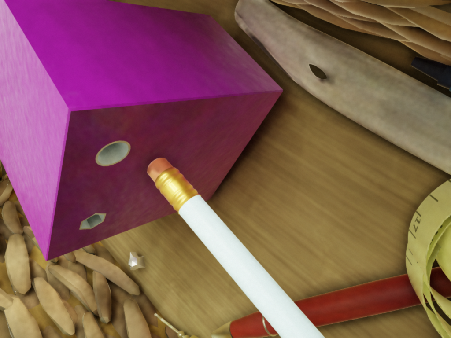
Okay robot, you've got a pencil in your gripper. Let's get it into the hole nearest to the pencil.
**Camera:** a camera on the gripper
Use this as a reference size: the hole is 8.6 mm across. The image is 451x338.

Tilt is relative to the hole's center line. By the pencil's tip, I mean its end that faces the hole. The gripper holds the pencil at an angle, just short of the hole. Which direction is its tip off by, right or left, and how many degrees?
Left, 6 degrees
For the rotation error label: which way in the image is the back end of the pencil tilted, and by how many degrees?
Right, 6°
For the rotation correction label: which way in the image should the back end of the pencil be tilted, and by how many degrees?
Left, 6°
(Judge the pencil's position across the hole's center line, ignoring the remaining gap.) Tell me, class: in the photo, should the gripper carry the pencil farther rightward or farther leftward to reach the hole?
It should carry it farther leftward.
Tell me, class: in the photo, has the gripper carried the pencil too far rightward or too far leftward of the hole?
It has carried it too far rightward.
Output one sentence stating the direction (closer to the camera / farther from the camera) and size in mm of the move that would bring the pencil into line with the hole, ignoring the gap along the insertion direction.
Move it 6.1 mm closer to the camera.
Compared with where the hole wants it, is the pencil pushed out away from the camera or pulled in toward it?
Pushed out
